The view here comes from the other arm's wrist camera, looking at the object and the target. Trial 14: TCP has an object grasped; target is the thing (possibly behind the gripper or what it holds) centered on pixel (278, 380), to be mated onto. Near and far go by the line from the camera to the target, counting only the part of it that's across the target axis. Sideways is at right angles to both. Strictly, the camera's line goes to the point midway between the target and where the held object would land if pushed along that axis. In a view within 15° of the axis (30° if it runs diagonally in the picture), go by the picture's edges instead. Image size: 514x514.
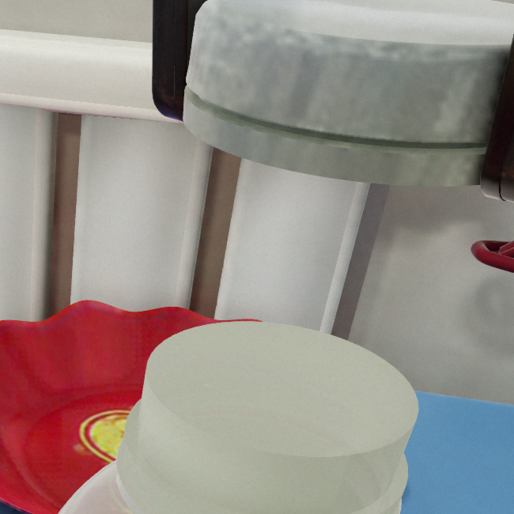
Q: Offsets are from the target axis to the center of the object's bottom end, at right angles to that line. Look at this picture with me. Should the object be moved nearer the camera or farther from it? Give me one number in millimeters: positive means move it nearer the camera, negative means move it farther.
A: +2.7 mm
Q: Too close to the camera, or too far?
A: Too far.
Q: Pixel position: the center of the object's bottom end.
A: [358, 129]
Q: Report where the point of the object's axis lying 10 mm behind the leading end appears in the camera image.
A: [382, 31]
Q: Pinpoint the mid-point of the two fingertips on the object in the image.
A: [368, 146]
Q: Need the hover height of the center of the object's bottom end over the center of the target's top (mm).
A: 31.8
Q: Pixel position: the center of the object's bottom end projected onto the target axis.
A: [335, 132]
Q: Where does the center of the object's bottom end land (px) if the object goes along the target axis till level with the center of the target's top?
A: [298, 374]
